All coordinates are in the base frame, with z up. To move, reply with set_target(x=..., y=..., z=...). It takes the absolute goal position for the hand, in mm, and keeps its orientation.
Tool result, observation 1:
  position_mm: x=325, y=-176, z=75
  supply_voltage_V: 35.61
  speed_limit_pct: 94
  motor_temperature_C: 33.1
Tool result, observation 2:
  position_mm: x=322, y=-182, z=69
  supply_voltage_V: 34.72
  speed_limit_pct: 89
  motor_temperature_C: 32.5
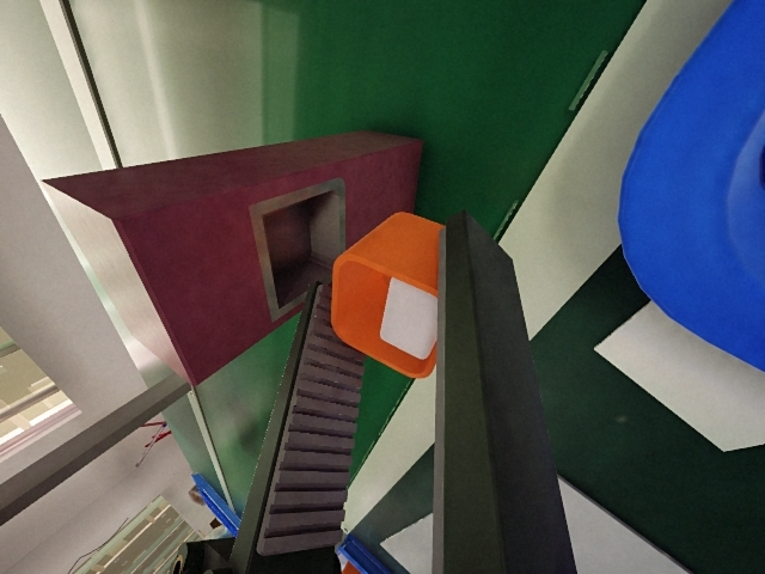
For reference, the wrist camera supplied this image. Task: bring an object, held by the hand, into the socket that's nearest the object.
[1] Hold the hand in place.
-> set_target(x=322, y=-182, z=69)

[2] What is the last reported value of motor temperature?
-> 32.5 C

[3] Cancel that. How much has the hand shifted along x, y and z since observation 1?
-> x=-3, y=-6, z=-6
